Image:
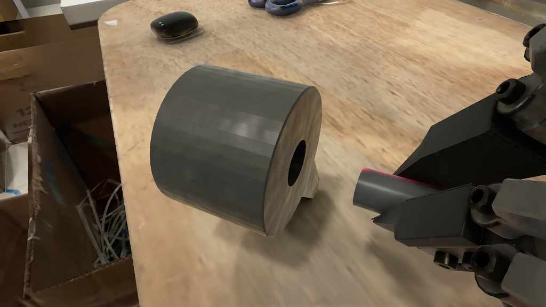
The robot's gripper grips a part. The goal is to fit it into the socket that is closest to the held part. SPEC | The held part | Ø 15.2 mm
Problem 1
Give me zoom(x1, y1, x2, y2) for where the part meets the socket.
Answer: zoom(250, 100, 440, 290)
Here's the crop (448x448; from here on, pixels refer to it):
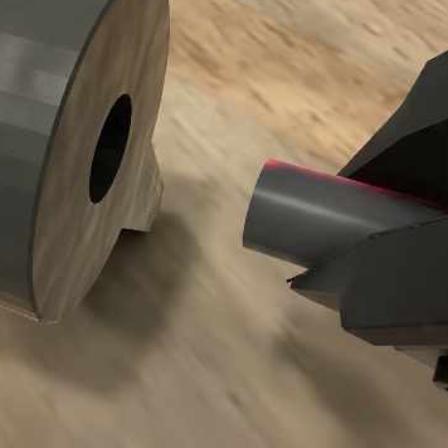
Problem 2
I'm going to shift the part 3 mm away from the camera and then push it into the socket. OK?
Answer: No. Swing the part's tail end 6 deg away from the camera, pivoting on its leading end. Then make that move, and push it straight in.
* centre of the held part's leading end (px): [258, 203]
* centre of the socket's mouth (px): [111, 148]
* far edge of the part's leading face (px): [265, 204]
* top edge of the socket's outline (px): [127, 93]
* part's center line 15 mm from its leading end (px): [353, 231]
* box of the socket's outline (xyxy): [89, 93, 131, 204]
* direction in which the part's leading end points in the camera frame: [-0.87, -0.25, 0.42]
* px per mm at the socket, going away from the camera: 1.4
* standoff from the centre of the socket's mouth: 27 mm
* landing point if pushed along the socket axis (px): [104, 156]
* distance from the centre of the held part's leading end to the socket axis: 4 mm
